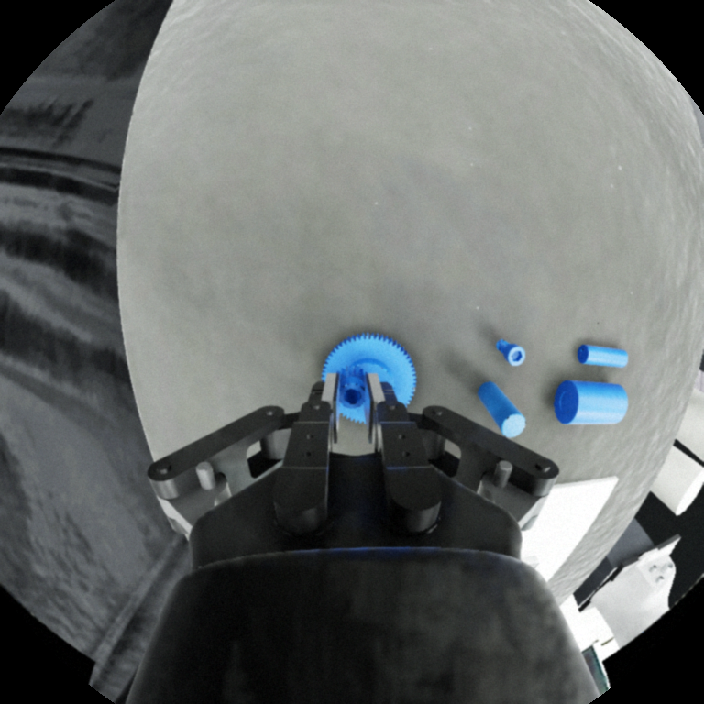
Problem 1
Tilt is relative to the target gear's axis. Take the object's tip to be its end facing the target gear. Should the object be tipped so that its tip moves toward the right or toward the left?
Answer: Its tip should move toward the right.
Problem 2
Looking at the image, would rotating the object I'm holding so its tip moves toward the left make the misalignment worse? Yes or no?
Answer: Yes
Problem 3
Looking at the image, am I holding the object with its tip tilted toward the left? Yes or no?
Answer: Yes
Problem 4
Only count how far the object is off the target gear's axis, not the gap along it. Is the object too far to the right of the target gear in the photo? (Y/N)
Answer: N
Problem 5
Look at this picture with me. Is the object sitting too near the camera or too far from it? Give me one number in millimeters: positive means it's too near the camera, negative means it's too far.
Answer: +3.5 mm
